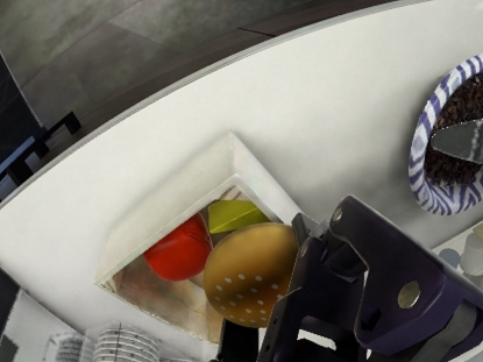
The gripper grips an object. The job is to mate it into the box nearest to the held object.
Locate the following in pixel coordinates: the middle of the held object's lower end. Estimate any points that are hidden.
(265, 274)
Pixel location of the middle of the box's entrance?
(223, 291)
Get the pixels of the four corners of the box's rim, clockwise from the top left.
(100, 285), (235, 183), (337, 286), (218, 345)
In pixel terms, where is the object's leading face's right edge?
(324, 266)
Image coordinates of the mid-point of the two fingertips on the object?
(271, 271)
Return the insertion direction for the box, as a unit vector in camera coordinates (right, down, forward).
[-0.16, -0.55, 0.82]
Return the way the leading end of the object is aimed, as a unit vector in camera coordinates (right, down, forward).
[-0.11, -0.36, 0.93]
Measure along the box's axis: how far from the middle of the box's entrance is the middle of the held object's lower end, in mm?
19.2 mm
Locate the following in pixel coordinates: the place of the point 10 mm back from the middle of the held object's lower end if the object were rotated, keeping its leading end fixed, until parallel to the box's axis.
(268, 288)
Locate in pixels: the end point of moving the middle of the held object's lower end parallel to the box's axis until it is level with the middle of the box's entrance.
(260, 250)
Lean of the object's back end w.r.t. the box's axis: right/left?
Left
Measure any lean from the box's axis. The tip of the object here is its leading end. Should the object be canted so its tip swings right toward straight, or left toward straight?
Left
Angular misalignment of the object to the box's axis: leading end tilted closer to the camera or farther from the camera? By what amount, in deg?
13° farther
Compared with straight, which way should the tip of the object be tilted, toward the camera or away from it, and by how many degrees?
Toward the camera, 13°
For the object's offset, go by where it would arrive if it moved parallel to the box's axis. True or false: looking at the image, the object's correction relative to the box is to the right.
False
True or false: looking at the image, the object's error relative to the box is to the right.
True
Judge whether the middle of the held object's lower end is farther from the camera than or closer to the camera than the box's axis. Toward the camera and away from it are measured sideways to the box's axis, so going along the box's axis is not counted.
Closer
